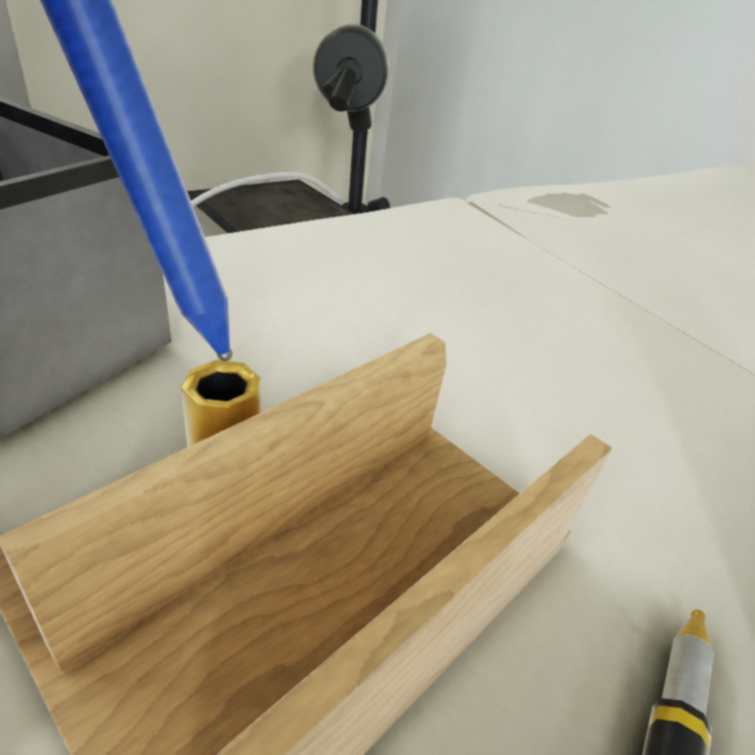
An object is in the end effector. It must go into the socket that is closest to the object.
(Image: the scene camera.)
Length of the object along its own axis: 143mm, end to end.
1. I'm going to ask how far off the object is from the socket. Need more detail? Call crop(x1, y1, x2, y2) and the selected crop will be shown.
crop(100, 240, 290, 430)
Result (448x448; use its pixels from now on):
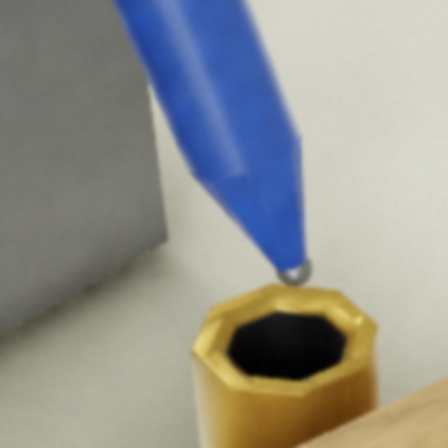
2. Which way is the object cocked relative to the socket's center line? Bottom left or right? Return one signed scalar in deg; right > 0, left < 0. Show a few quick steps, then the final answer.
Bottom at (300, 283)
20 mm back along its center line: (225, 103)
If it were straight, that would be at (291, 107)
The difference has a component of 66.5 px left
At about 11.41 px/mm, that's 66.5 / 11.41 = 5.8 mm
Its rear end leans asin(5.8 / 20) = 17° that way, so its bottom points right
So: 17
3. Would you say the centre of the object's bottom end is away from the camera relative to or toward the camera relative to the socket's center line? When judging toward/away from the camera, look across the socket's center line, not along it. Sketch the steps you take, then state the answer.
Bottom at (300, 283), socket at (287, 335)
Gap along the axis ≈ 3.9 mm
Pushed straight in, it lands at (302, 314)
Its miss has a component of 20.1 px away from the camera
Scale that way ≈ 6.18 px/mm
Offset = 20.1 / 6.18 = 3.3 mm
So: Away
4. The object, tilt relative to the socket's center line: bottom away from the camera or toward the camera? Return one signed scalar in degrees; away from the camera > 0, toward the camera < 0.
-8
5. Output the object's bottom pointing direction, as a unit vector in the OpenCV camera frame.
[0.20, 0.81, 0.55]
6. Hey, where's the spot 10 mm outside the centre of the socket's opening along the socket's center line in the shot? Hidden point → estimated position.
(282, 253)
